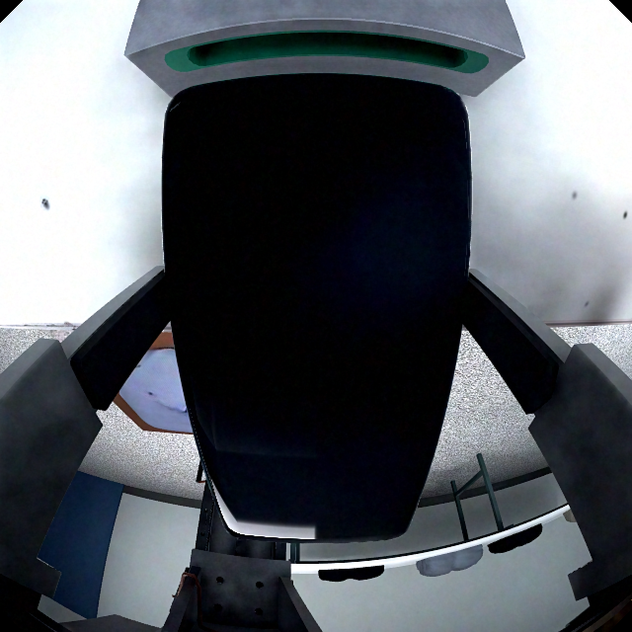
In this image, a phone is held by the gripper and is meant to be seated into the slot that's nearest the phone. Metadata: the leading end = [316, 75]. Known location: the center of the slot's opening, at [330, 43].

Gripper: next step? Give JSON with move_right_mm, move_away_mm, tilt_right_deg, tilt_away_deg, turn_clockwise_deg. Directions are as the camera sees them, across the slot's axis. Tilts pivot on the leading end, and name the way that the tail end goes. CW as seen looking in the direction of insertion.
{"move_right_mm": 4.1, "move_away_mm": 2.8, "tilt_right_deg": 1, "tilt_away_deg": -3, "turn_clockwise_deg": 1}
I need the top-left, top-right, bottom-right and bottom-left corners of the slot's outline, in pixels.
[181, 50], [473, 53], [458, 69], [195, 68]
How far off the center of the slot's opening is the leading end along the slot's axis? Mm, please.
14.1 mm
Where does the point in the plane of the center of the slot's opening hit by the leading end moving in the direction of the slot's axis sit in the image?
[315, 38]
